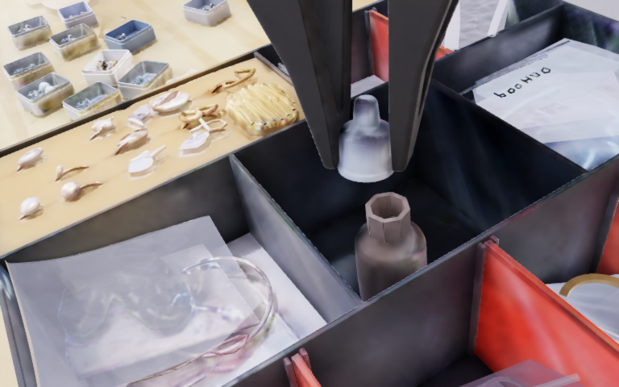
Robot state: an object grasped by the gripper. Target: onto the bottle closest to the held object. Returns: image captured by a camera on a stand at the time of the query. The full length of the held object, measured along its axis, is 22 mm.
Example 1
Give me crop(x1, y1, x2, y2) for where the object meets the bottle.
crop(280, 100, 470, 290)
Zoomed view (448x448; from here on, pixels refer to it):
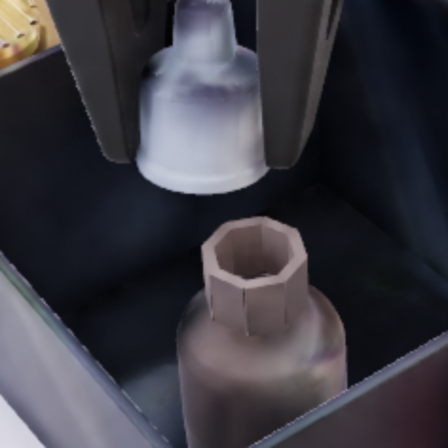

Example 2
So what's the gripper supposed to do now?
Swing the object's back end 4° left and 11° towards the camera, pivoting on its lower end. Move the object 5 mm right and 10 mm towards the camera. Then slide it straight on.
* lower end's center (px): (202, 161)
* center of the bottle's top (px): (254, 251)
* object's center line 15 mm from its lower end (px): (202, 50)
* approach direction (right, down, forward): [0.13, 0.74, 0.66]
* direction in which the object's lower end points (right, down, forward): [0.05, 0.86, 0.51]
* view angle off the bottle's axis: 46°
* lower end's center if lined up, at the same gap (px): (252, 212)
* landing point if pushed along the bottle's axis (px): (206, 200)
